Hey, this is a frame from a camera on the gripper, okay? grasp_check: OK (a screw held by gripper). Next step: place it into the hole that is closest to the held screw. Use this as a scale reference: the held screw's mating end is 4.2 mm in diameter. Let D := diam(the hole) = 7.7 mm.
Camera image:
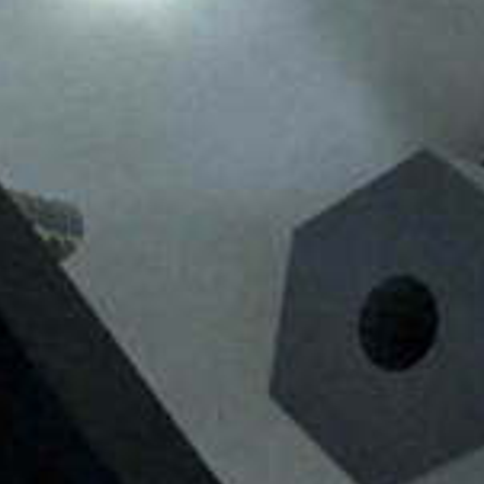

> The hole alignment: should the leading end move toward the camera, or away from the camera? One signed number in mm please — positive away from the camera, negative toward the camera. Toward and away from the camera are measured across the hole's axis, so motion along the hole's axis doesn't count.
-8

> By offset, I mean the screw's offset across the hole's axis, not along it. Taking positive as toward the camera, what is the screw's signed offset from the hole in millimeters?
-8 mm

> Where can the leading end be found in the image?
(72, 234)

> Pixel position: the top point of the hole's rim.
(409, 274)

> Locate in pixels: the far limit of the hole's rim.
(359, 313)

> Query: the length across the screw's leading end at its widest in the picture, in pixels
58

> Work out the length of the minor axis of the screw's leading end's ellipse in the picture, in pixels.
39

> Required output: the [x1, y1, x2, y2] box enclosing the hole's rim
[358, 274, 438, 371]

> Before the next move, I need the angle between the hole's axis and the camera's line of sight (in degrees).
37

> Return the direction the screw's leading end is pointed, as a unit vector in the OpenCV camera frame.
[0.71, 0.15, 0.68]

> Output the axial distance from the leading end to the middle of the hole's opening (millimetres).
28

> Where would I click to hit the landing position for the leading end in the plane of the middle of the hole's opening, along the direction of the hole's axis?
(322, 297)
